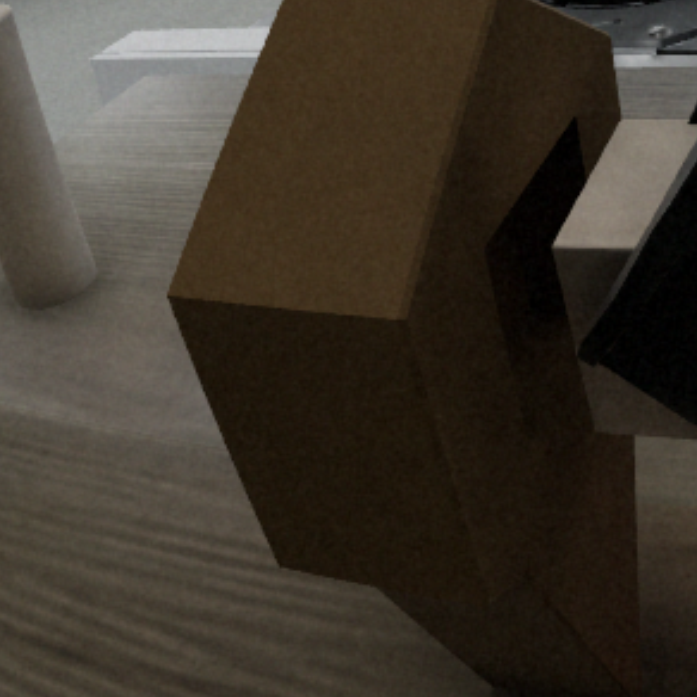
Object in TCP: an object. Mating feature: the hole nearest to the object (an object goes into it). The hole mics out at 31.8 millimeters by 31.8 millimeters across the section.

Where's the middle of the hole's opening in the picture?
[555, 289]

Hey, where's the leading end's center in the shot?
[607, 273]

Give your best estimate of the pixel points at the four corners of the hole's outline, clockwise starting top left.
[575, 114], [608, 318], [535, 472], [483, 248]

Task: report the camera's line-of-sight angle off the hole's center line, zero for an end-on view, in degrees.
70 degrees

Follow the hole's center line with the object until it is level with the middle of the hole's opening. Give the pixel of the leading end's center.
[571, 271]

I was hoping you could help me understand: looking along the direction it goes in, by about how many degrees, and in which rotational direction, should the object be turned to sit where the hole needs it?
3° clockwise

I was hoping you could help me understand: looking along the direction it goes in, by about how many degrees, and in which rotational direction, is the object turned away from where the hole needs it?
3° counterclockwise

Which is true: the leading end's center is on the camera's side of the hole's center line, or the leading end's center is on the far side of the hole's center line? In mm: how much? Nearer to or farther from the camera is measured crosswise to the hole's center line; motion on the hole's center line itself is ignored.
far side, 5.4 mm

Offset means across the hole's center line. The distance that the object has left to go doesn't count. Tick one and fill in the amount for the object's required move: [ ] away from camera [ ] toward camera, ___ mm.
Toward camera, 5.4 mm

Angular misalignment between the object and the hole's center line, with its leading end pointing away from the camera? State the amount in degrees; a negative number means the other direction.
1

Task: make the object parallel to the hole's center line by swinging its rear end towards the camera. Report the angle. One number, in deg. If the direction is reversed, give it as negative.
-1
